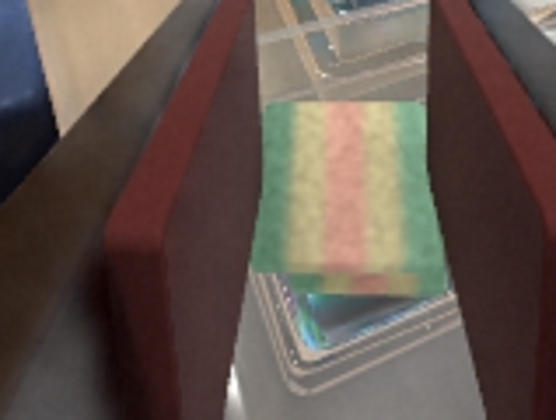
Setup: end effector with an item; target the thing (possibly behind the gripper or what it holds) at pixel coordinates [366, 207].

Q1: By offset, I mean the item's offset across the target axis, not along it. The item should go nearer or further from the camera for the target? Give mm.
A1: Further, 4.4 mm.

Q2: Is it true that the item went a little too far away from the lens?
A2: No

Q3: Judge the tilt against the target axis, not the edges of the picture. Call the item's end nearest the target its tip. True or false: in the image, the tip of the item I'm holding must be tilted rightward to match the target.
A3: False

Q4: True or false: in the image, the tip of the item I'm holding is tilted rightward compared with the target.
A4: True

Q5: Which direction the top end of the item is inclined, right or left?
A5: It is inclined to the left.

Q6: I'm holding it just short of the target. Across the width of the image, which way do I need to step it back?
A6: To the right.

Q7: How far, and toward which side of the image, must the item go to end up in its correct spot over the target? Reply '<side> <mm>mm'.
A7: right 3.5mm

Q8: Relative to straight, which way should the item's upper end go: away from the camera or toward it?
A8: Its upper end should go toward the camera.

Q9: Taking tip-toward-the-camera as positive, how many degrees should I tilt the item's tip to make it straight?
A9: -6.9 degrees

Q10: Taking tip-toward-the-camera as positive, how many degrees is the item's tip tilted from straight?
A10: 6.9 degrees
